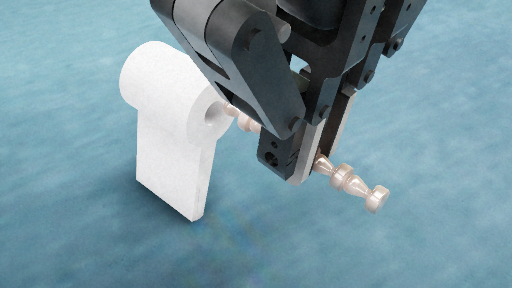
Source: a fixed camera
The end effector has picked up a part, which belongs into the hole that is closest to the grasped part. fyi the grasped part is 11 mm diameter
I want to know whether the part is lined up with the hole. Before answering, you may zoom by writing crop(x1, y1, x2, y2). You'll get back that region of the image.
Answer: crop(180, 40, 290, 150)
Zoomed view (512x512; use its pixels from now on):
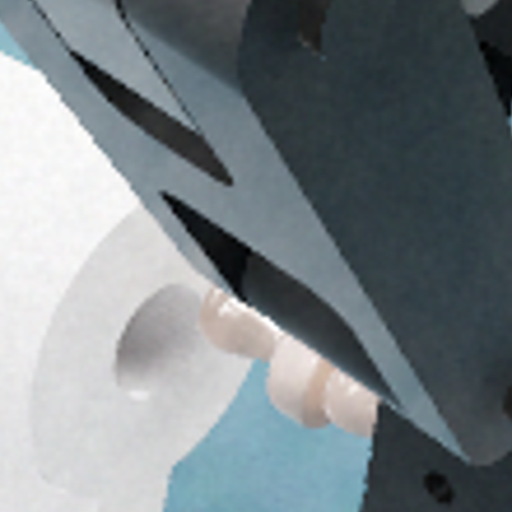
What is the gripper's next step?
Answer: Swing the part's back end 2° up in the image and 2° toward the camera, pivoting on its leading end. Shift the part 6 mm down in the image and 3 mm toward the camera. Then guide it straight in.
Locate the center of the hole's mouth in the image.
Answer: (159, 341)
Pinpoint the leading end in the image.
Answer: (215, 300)
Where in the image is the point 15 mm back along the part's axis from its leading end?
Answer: (333, 375)
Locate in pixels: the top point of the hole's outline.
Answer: (191, 285)
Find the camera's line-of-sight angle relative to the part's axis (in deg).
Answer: 59
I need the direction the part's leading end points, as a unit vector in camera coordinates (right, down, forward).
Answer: [-0.76, -0.50, 0.43]
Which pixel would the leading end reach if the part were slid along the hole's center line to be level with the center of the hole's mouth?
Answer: (206, 295)
